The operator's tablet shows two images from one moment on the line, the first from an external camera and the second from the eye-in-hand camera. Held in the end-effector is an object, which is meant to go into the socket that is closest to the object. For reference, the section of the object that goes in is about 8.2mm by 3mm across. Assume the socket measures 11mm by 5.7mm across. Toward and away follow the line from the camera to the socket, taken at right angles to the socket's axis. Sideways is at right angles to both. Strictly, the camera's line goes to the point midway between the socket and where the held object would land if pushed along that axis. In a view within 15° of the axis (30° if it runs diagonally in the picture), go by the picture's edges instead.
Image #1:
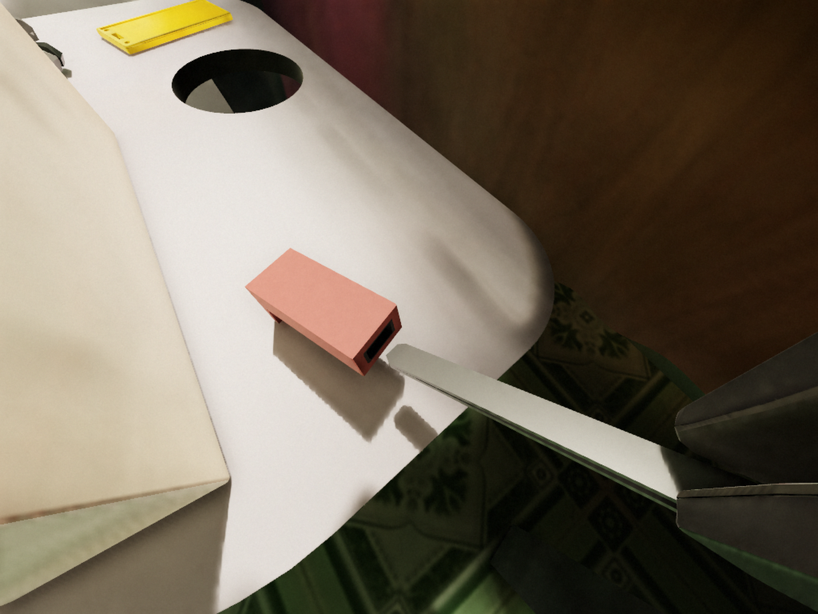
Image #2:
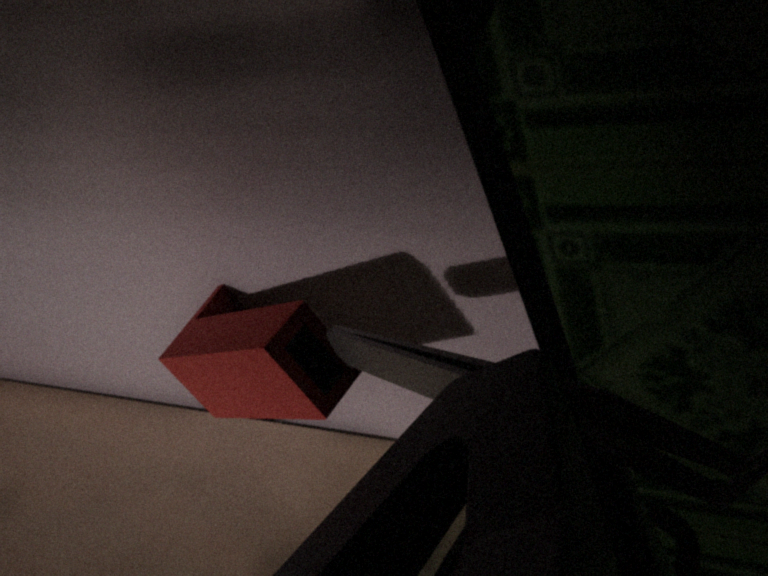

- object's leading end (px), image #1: [391, 352]
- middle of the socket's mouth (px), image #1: [380, 341]
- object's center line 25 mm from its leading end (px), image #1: [466, 386]
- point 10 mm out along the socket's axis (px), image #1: [408, 358]
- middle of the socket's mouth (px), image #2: [315, 359]
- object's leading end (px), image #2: [336, 343]
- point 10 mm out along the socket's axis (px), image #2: [345, 357]
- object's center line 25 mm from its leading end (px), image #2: [394, 362]
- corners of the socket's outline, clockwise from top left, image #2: [306, 329], [340, 369], [324, 390], [289, 350]
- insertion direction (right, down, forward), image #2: [-0.62, 0.11, 0.77]
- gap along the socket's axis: 3.3 mm
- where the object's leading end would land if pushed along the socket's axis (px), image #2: [326, 344]
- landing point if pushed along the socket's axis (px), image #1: [383, 346]
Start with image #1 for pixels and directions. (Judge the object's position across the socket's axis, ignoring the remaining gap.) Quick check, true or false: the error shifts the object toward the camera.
False
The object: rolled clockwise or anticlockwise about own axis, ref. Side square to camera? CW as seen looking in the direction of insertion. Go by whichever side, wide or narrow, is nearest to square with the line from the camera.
clockwise
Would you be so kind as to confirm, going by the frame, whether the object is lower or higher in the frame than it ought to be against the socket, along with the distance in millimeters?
Lower, 0.9 mm
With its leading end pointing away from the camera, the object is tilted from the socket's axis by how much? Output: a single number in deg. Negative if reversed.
16
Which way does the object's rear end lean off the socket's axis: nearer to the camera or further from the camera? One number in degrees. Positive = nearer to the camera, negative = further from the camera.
16
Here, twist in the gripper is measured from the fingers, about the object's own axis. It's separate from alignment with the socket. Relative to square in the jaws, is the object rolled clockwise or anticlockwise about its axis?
clockwise
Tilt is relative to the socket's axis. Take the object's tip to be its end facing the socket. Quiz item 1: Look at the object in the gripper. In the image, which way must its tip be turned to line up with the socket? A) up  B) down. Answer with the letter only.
A
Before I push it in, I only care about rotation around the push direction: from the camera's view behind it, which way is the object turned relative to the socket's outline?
Clockwise
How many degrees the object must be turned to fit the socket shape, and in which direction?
9° counterclockwise
